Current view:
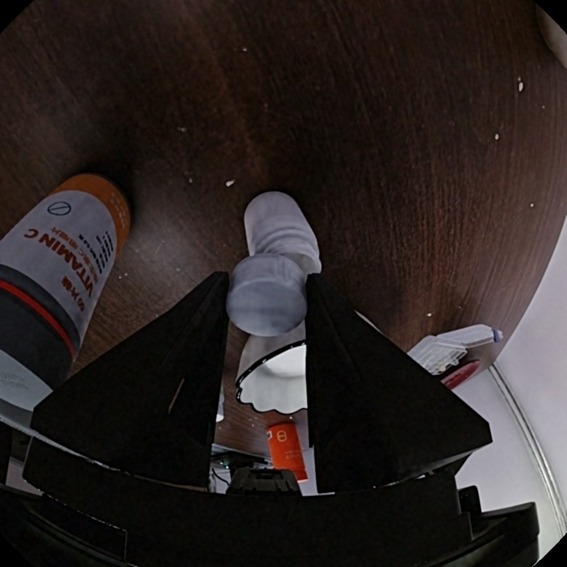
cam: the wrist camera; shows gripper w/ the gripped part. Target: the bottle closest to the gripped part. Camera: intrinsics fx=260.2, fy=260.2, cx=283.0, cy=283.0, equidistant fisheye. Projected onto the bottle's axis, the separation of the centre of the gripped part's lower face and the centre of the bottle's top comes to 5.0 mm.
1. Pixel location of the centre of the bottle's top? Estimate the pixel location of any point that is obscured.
[292, 275]

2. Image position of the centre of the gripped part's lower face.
[267, 284]

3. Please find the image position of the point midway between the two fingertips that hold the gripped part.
[267, 286]

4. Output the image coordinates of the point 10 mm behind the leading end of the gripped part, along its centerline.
[266, 301]

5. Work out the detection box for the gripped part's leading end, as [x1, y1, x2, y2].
[230, 252, 304, 311]

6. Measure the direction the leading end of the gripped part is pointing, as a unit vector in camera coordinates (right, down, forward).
[-0.01, -0.62, 0.78]

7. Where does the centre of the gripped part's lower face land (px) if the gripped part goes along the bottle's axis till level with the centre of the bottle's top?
[265, 276]

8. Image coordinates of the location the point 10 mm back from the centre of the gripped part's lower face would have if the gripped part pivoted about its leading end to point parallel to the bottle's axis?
[271, 302]

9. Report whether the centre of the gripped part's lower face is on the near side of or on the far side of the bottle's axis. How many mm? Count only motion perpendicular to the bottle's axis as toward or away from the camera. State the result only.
3.4 mm to the near side

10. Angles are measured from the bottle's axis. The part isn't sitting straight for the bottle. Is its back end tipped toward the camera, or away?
Toward

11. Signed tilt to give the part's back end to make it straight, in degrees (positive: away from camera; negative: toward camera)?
+6°

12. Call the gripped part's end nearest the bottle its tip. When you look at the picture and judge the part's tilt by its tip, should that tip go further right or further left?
The tip should go further left.

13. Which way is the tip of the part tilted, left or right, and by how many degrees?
Right, 9 degrees
